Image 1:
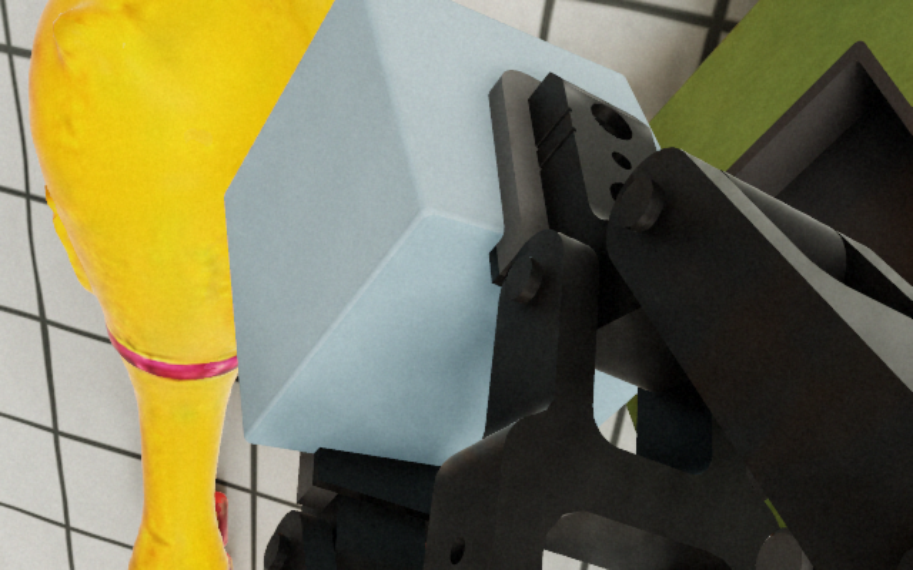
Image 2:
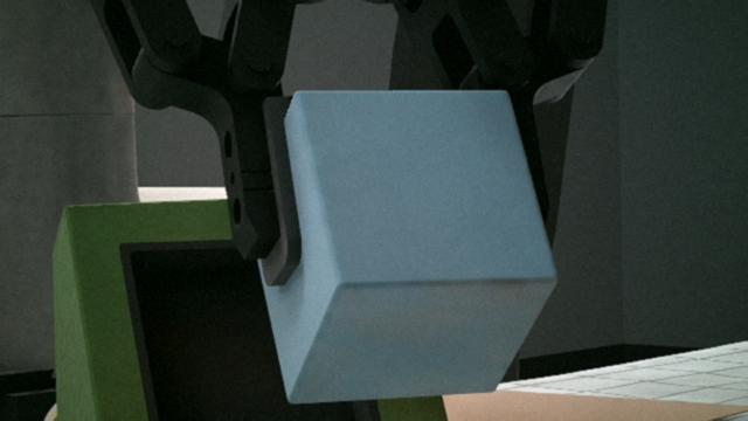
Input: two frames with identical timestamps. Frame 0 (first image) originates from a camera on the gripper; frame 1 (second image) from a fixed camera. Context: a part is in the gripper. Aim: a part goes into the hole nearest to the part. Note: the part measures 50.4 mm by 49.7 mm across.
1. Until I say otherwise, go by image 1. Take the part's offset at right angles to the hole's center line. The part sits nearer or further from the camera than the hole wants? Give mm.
Further, 19 mm.
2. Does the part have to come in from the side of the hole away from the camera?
Yes
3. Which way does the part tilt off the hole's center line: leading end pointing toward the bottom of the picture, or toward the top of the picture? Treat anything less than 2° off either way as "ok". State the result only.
ok
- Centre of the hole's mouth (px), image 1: (807, 271)
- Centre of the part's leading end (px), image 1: (580, 280)
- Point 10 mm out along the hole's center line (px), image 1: (764, 256)
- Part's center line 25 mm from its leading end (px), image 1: (453, 244)
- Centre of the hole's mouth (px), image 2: (250, 339)
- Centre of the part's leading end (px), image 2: (370, 304)
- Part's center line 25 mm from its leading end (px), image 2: (397, 246)
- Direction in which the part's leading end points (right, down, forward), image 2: [-0.24, 0.54, 0.80]
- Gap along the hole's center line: 28 mm
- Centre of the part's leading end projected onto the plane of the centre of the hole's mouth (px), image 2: (342, 362)
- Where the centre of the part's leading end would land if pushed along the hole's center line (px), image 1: (701, 317)
